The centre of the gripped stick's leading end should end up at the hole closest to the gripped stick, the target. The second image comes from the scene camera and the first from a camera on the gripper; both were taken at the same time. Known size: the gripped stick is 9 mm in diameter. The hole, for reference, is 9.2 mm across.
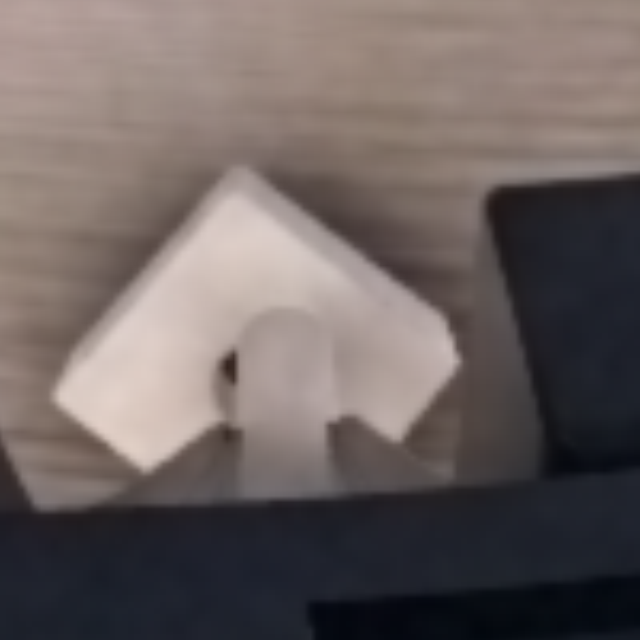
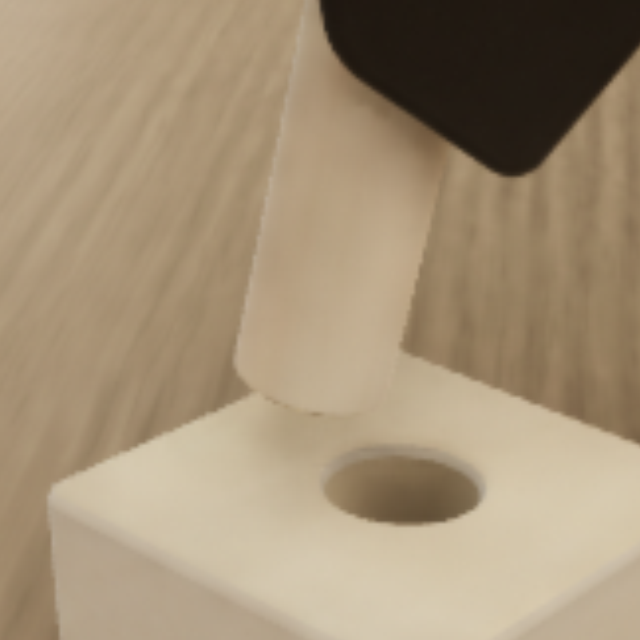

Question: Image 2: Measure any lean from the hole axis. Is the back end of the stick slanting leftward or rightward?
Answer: It slants rightward.
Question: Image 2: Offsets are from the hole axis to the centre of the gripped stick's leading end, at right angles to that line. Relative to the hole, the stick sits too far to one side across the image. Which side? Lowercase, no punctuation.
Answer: left
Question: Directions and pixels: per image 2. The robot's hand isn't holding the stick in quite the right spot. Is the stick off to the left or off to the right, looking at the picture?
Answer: It's off to the left.
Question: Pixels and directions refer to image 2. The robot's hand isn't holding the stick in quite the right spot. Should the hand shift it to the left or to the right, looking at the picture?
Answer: It should shift it to the right.
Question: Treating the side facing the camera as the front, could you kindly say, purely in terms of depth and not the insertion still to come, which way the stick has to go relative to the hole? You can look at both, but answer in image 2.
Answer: Toward the front
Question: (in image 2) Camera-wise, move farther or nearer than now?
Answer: Nearer
